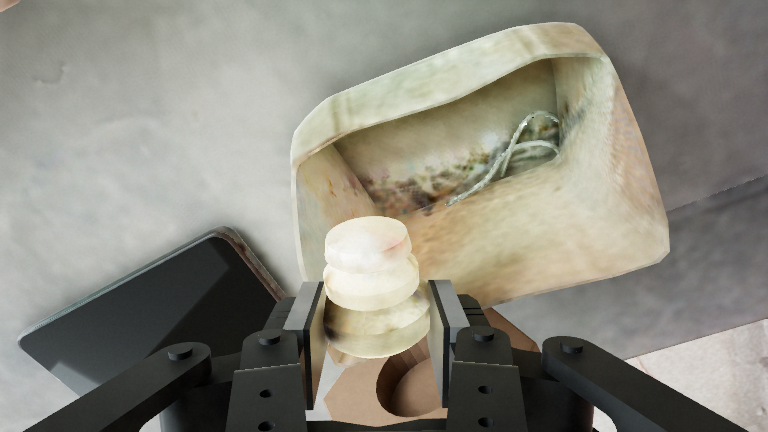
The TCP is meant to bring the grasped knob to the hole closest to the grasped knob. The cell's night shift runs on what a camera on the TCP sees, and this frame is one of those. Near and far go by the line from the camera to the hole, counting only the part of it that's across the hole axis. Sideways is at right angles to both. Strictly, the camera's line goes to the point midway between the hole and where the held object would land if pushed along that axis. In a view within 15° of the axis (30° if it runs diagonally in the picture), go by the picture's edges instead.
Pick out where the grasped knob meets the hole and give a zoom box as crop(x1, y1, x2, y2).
crop(280, 62, 650, 432)
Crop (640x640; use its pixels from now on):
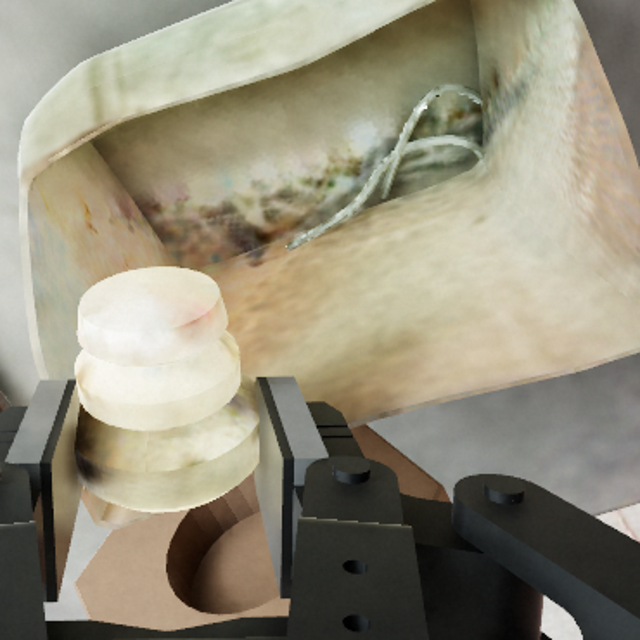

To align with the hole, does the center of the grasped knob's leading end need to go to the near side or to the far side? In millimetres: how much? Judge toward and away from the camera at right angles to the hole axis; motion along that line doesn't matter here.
Far side, 21.3 mm

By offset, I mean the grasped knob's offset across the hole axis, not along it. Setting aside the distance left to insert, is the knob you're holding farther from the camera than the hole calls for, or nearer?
Nearer
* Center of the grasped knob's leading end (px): [169, 462]
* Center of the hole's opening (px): [244, 536]
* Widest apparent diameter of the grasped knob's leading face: 165 px
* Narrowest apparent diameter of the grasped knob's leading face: 103 px
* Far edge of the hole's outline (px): [213, 489]
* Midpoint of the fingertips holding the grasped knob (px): [167, 442]
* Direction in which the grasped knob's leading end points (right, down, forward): [0.10, 0.90, 0.42]
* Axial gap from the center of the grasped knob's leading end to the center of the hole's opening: 44.8 mm
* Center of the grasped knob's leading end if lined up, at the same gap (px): [156, 397]
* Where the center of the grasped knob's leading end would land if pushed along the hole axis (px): [265, 609]
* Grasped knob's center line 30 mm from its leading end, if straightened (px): [91, 341]
